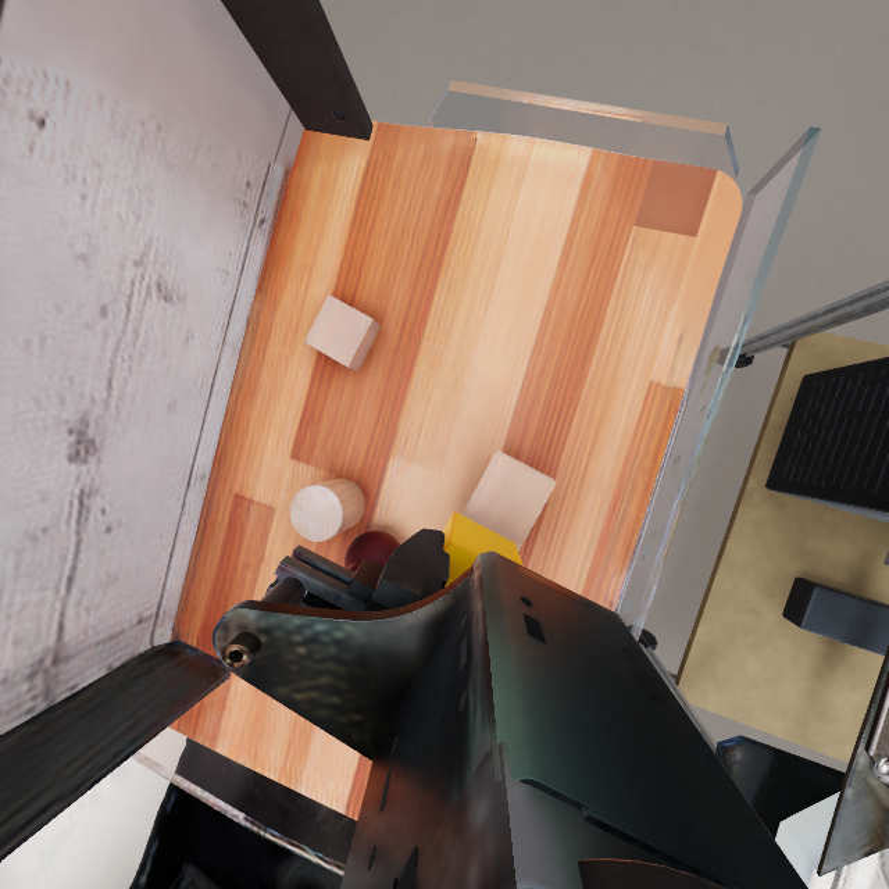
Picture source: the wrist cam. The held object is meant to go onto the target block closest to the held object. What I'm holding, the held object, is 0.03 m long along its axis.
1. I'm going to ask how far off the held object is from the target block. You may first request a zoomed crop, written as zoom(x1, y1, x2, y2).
zoom(310, 420, 600, 710)
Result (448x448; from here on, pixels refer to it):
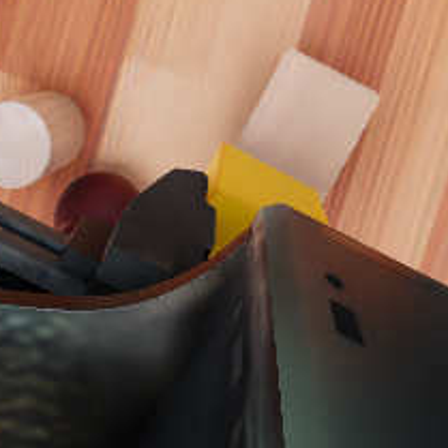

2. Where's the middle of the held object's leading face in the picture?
(243, 213)

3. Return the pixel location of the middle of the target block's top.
(282, 168)

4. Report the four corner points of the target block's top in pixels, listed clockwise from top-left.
(286, 48), (382, 98), (277, 286), (187, 233)

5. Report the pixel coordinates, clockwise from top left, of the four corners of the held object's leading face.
(222, 140), (319, 190), (264, 284), (170, 235)

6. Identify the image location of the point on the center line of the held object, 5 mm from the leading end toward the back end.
(243, 222)

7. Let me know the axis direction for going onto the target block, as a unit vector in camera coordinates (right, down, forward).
[0.17, -0.01, 0.99]

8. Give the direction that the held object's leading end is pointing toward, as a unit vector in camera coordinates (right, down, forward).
[0.06, -0.14, 0.99]

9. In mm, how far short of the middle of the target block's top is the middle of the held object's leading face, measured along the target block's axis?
Can't tell exactly from nearly end-on: roughly 10 to 27 mm. A side view would settle it.

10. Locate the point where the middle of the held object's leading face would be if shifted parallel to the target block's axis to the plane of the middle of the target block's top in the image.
(249, 196)

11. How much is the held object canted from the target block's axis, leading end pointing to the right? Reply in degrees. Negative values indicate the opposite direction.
-8

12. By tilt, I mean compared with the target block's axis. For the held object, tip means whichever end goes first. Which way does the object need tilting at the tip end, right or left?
Right

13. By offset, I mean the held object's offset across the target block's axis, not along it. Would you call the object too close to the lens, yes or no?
No

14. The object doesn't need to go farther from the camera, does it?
No, it doesn't.

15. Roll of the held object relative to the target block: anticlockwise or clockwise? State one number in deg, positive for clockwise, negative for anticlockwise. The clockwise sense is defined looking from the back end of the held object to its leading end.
1
